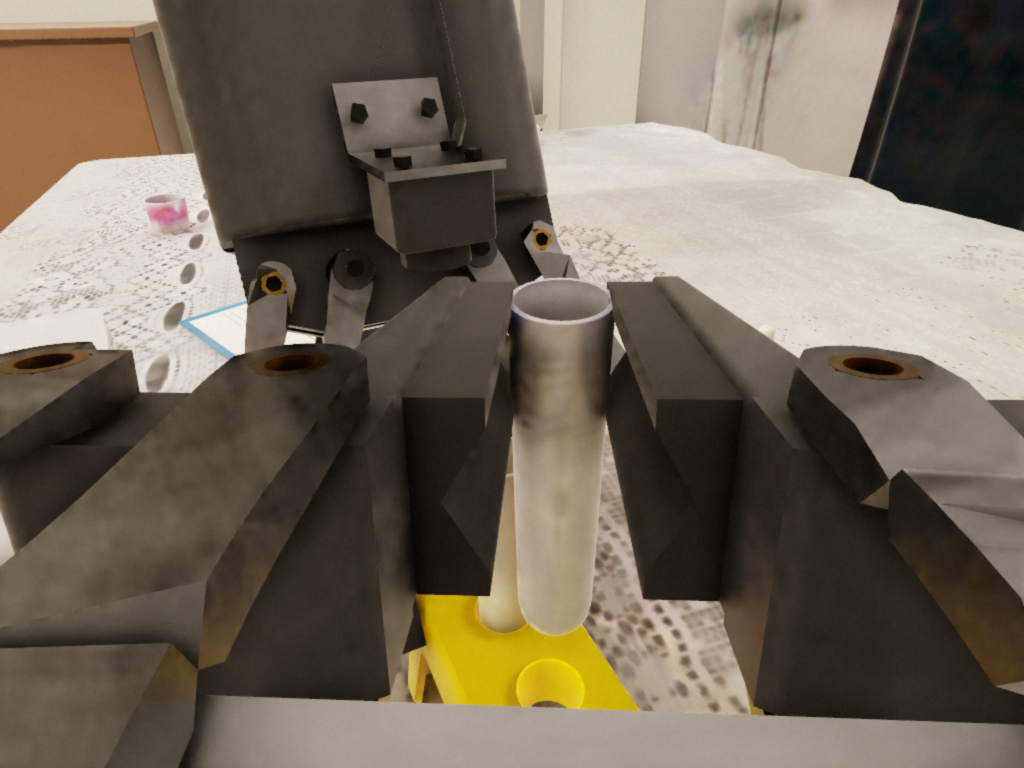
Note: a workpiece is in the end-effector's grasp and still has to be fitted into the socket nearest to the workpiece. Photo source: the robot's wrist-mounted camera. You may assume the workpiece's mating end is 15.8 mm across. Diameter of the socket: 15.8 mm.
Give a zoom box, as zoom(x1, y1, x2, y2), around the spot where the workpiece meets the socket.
zoom(360, 338, 790, 768)
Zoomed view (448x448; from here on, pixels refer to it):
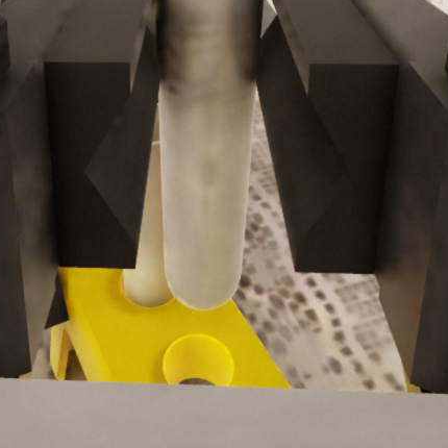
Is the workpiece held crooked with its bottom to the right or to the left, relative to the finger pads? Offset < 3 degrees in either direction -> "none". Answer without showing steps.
none
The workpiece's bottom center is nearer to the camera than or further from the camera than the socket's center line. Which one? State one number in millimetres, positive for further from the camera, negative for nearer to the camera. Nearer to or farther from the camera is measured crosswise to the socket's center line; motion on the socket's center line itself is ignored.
-2
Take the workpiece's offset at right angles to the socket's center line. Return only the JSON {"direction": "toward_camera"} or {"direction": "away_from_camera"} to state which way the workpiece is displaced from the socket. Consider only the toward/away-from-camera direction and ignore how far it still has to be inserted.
{"direction": "toward_camera"}
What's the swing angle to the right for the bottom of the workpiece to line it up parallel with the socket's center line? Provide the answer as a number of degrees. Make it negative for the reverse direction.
-1
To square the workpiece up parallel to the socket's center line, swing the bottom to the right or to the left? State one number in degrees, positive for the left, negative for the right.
1
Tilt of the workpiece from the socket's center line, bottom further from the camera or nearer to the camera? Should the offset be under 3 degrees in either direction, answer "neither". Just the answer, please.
neither
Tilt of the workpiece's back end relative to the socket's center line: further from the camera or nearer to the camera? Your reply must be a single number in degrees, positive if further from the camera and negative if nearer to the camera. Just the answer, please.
-1
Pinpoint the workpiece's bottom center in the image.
(202, 287)
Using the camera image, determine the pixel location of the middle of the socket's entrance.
(198, 365)
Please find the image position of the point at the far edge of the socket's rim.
(199, 335)
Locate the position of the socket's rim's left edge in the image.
(164, 362)
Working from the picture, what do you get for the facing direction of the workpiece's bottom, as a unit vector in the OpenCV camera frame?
[0.02, 0.84, 0.54]
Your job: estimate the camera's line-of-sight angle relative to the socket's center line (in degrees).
33
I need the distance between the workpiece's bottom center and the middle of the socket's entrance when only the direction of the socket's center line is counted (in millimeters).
31
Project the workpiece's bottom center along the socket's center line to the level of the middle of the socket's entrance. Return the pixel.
(198, 374)
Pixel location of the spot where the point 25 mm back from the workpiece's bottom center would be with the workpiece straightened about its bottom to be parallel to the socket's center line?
(206, 200)
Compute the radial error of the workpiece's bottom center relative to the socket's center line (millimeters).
2
